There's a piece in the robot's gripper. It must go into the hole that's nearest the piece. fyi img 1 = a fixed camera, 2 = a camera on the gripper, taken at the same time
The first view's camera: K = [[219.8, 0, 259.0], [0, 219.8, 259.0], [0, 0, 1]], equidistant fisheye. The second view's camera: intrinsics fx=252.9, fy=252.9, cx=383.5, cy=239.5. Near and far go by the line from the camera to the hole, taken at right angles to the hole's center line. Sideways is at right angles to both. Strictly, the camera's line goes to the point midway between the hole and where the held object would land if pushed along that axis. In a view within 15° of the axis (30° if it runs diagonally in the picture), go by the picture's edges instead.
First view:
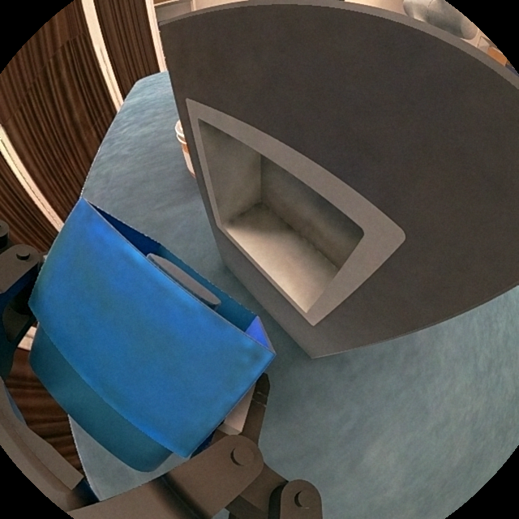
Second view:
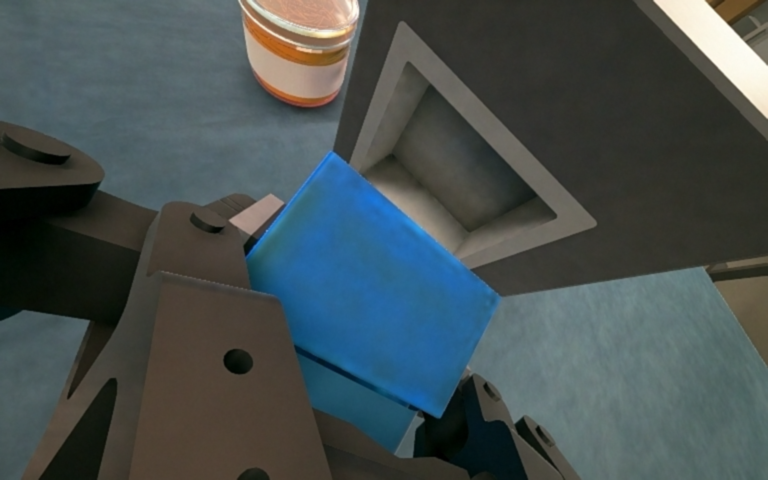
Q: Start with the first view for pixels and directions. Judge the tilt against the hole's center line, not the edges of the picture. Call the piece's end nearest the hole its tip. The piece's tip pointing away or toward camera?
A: toward
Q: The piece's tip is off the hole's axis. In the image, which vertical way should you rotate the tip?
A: Down
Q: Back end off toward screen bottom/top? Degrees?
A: Toward screen bottom, 18°
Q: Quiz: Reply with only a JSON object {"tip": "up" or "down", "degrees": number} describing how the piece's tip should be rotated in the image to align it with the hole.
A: {"tip": "down", "degrees": 18}
